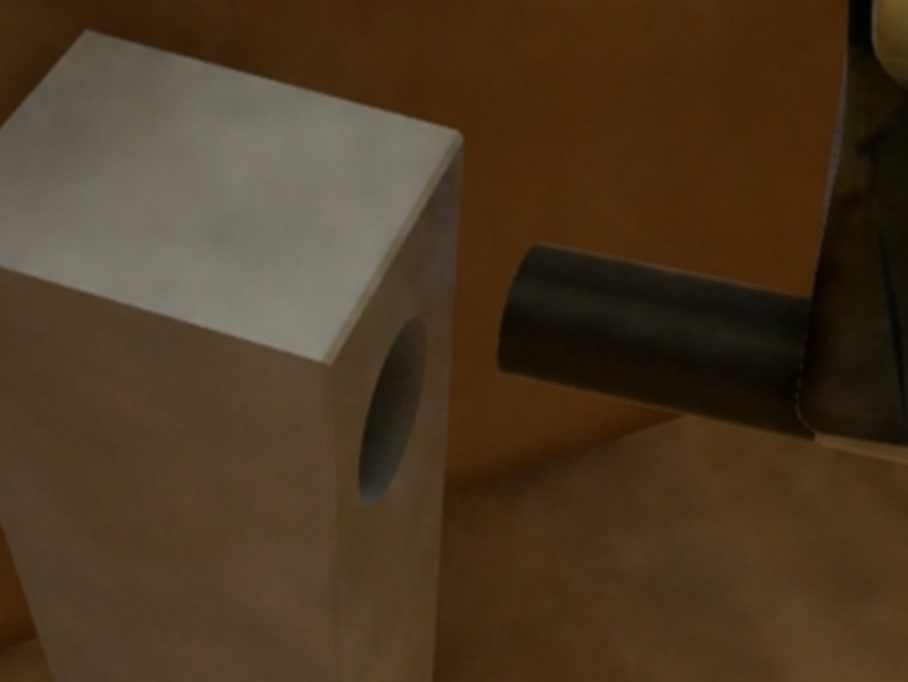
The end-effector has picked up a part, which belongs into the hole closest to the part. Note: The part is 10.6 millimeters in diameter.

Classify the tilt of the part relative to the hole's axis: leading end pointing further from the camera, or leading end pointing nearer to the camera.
Further
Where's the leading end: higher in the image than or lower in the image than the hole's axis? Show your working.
Leading end at [513, 308], hole at [393, 413]
Gap along the axis ≈ 6.7 mm
Pushed straight in, it lands at [435, 285]
Its miss has a component of 134.4 px toward the top of the picture
Scale that way ≈ 12.93 px/mm
Offset = 134.4 / 12.93 = 10.4 mm
Final answer: Higher
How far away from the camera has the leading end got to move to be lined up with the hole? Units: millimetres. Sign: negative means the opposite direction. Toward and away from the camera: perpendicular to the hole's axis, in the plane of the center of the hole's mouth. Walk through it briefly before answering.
Leading end at [513, 308], hole at [393, 413]
Gap along the axis ≈ 6.7 mm
Pushed straight in, it lands at [435, 285]
Its miss has a component of 8.7 px further from the camera
Scale that way ≈ 3.09 px/mm
Offset = 8.7 / 3.09 = 2.8 mm
Final answer: -2.8
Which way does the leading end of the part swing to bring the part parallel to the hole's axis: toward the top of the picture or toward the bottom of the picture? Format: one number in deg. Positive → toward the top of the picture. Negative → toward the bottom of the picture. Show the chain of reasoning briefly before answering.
Leading end at [513, 308]
20 mm back along its center line: [759, 361]
If it were straight, that would be at [755, 377]
The difference has a component of 15.7 px toward the top of the picture
At about 13.62 px/mm, that's 15.7 / 13.62 = 1.2 mm
Its back end leans asin(1.2 / 20) = 3° that way, so its leading end points toward the bottom of the picture
Final answer: 3
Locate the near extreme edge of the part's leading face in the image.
[498, 300]
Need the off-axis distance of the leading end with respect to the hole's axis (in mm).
10.8
